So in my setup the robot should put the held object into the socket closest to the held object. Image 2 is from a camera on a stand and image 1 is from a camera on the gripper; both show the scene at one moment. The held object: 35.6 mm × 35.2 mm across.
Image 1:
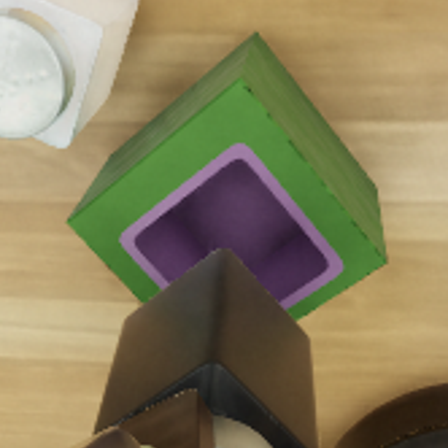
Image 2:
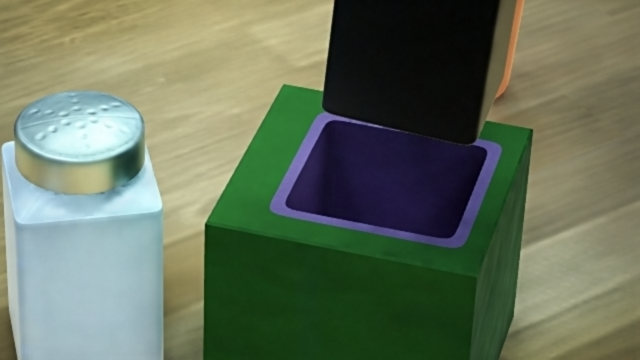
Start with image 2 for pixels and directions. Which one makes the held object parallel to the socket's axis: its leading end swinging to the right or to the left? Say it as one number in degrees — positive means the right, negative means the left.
4
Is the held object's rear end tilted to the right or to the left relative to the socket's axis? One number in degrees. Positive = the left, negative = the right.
-4
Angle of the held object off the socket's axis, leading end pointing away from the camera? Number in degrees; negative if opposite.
-1
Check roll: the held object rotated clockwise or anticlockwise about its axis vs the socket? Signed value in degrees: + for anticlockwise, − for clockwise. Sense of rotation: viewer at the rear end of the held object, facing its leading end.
0
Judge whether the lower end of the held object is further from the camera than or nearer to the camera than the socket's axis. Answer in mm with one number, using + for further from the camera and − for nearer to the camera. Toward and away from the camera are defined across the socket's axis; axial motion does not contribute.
-7.1
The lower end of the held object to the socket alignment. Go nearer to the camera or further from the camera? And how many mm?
Further, 7.1 mm
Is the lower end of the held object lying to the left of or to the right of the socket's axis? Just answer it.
Right
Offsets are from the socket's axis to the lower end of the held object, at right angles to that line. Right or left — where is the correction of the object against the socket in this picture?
Left
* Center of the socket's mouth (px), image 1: (230, 253)
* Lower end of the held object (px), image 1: (216, 329)
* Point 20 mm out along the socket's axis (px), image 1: (222, 286)
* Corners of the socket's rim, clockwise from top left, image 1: (129, 240), (240, 153), (333, 266), (221, 340)
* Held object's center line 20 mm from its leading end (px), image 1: (212, 374)
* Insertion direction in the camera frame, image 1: [0.14, -0.52, 0.84]
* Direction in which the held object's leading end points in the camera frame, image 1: [0.07, -0.54, 0.84]
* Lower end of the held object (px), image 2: (413, 95)
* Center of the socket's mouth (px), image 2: (388, 177)
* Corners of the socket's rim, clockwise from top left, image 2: (328, 118), (490, 147), (452, 240), (281, 207)
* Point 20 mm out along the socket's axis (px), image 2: (392, 105)
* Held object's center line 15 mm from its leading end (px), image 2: (422, 38)
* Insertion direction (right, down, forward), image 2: [-0.04, 0.82, 0.57]
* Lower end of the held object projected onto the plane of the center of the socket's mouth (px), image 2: (406, 195)
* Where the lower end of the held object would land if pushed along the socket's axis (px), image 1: (227, 280)
